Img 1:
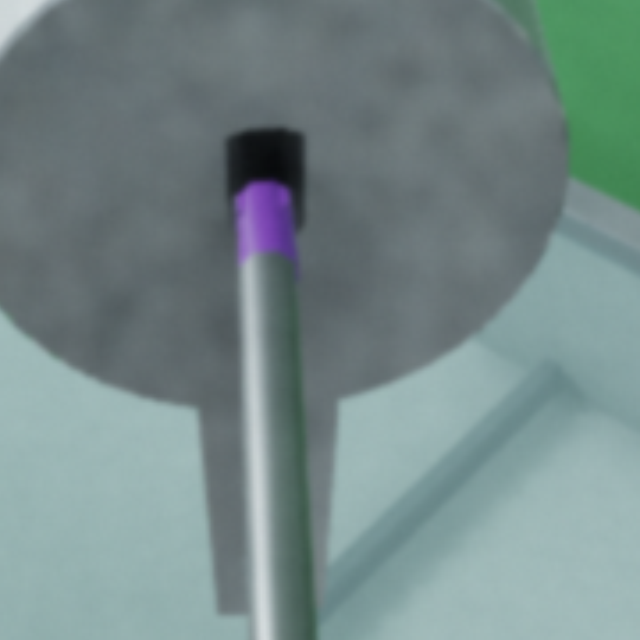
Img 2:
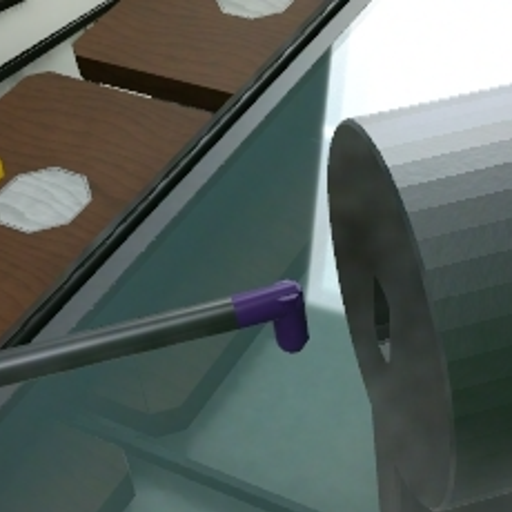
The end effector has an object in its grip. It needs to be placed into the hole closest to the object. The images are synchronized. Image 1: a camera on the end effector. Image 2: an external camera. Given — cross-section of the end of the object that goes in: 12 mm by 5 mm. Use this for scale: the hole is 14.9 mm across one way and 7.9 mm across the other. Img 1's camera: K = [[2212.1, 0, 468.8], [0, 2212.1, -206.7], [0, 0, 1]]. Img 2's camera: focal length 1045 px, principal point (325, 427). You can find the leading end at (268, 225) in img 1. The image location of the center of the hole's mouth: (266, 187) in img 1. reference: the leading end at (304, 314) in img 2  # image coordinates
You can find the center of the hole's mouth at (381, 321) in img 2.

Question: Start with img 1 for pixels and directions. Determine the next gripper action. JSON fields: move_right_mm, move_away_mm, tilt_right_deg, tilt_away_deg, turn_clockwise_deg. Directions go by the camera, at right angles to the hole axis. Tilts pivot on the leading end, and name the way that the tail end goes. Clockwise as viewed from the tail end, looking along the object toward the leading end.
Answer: {"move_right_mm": 0.0, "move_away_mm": 5.4, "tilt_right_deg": 1, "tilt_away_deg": 0, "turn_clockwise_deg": 5}
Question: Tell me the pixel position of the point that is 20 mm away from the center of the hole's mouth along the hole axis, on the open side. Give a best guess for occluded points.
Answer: (274, 325)
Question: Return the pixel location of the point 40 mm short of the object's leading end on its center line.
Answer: (282, 558)
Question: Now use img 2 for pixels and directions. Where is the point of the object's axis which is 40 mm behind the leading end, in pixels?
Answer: (44, 377)
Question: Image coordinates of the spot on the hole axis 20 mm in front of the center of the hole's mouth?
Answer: (259, 351)
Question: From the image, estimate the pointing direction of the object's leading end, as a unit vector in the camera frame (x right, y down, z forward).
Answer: [0.96, -0.25, 0.12]
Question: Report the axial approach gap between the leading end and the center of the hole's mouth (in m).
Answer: 0.012 m
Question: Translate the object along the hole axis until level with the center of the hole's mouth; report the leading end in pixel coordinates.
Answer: (381, 295)
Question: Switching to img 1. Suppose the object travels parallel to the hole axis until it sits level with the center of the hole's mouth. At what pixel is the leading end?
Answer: (263, 145)
